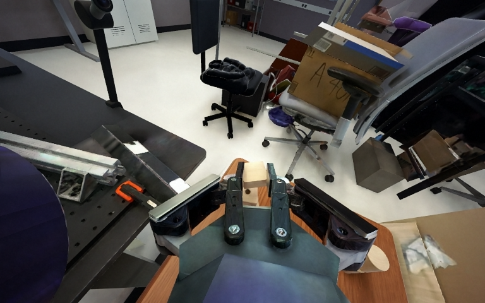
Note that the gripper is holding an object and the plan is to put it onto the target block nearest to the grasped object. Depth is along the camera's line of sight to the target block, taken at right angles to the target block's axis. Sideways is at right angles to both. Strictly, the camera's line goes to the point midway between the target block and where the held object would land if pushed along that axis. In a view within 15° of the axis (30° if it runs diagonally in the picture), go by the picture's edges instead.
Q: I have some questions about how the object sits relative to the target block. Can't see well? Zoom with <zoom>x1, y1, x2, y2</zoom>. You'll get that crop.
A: <zoom>200, 140, 300, 240</zoom>
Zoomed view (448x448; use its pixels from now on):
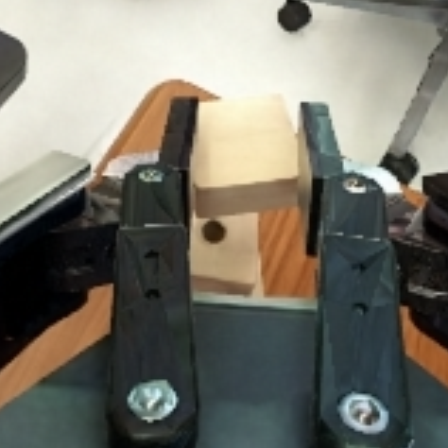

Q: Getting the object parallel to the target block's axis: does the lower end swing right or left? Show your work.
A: Lower end at (239, 170)
10 mm back along its center line: (240, 148)
If it were straight, that would be at (247, 150)
The difference has a component of 7.4 px left
At about 3.72 px/mm, that's 7.4 / 3.72 = 2.0 mm
Its back end leans asin(2.0 / 10) = 12° that way, so its lower end points right
=> Left

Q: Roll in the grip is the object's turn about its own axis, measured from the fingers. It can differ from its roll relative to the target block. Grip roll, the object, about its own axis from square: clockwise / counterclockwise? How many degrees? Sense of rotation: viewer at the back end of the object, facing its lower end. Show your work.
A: Across its lower end, its midline runs from (186, 176) to (290, 163)
Square in the fingers, that would run from (186, 167) to (292, 172)
So it's rolled about 12° counterclockwise
=> Counterclockwise, 12°

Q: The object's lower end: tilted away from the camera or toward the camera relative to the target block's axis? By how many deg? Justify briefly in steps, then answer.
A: Lower end at (239, 170)
10 mm back along its center line: (240, 148)
If it were straight, that would be at (247, 150)
The difference has a component of 0.0 px away from the camera
At about 3.0 px/mm, that's 0.0 / 3.0 = 0.0 mm
Its back end leans asin(0.0 / 10) = 0° that way
=> 0°

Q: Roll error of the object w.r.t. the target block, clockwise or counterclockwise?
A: Counterclockwise

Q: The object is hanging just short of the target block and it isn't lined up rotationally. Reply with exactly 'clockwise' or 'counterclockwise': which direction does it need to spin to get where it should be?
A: clockwise

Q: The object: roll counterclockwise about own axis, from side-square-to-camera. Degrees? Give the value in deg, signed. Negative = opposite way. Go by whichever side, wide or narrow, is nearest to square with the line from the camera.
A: 14
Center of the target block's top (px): (214, 231)
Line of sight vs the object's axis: 36°
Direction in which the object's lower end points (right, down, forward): [0.02, 0.72, 0.70]
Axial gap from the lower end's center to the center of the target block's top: 34.8 mm
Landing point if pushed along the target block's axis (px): (214, 226)
